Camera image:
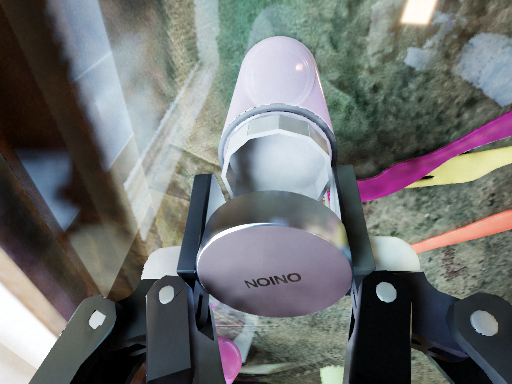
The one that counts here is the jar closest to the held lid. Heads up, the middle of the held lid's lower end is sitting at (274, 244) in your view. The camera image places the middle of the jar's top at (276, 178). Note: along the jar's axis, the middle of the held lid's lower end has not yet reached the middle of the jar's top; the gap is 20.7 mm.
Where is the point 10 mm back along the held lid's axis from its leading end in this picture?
(273, 271)
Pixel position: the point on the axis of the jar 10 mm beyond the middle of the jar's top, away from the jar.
(276, 198)
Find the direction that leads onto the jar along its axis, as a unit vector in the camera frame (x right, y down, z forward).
[0.06, -0.67, 0.74]
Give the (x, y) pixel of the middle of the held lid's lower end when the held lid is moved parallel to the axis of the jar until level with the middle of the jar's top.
(275, 198)
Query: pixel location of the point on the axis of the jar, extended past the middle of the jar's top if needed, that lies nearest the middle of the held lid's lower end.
(275, 224)
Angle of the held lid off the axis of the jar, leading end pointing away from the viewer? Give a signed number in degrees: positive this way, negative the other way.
2.8
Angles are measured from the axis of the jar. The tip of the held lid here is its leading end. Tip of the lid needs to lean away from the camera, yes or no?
No
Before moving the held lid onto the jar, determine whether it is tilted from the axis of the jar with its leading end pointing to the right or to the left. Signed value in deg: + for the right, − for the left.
0.9
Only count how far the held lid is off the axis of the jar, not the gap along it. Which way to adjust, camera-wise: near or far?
Near.
